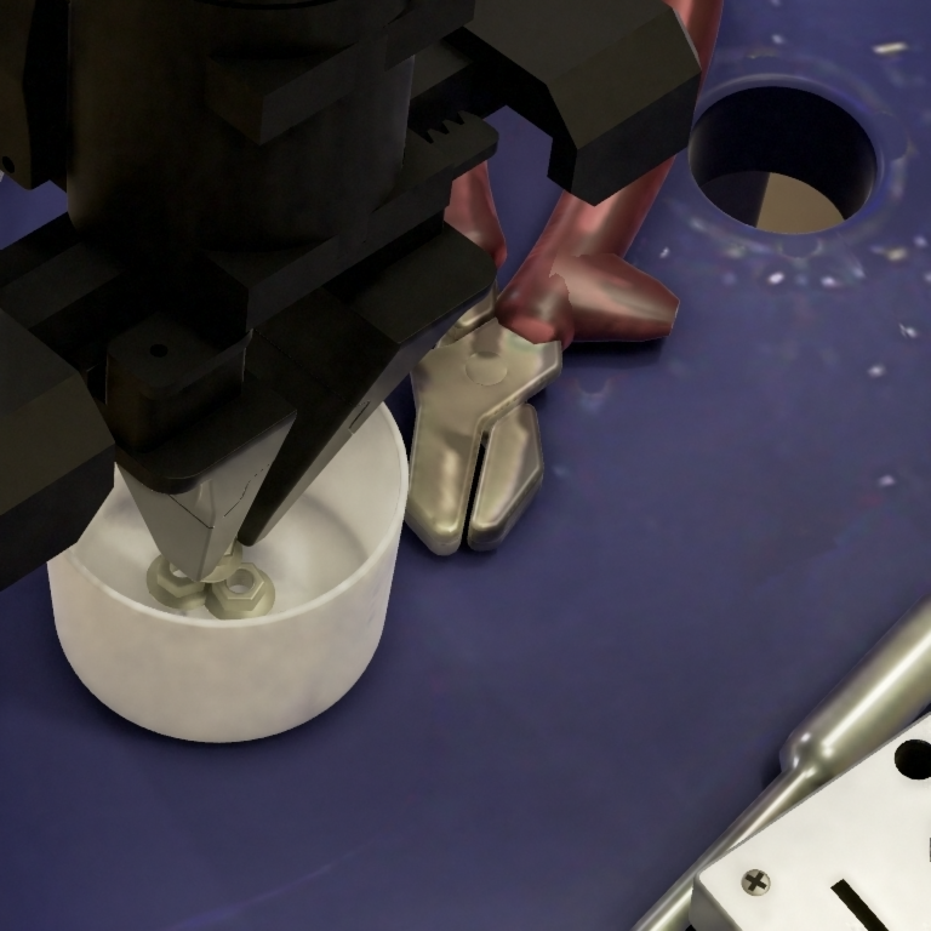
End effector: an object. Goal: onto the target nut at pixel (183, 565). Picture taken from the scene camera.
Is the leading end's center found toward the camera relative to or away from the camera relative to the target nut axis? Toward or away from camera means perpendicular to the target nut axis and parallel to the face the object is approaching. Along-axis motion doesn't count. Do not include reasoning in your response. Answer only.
away
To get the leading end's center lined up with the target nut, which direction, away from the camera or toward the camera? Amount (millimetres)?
0.6 mm toward
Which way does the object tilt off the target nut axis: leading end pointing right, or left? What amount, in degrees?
13° left
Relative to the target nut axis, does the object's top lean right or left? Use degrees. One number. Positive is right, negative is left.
13
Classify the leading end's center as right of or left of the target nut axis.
right
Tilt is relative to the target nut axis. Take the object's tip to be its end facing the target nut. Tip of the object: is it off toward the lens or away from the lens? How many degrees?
Away from the lens, 5°
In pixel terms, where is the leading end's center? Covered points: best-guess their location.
(206, 550)
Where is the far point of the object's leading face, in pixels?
(207, 518)
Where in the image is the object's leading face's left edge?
(170, 545)
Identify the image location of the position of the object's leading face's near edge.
(204, 582)
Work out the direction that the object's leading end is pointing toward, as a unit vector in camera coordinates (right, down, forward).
[-0.31, 0.49, 0.82]
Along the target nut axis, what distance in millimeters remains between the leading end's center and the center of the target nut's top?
4.3 mm
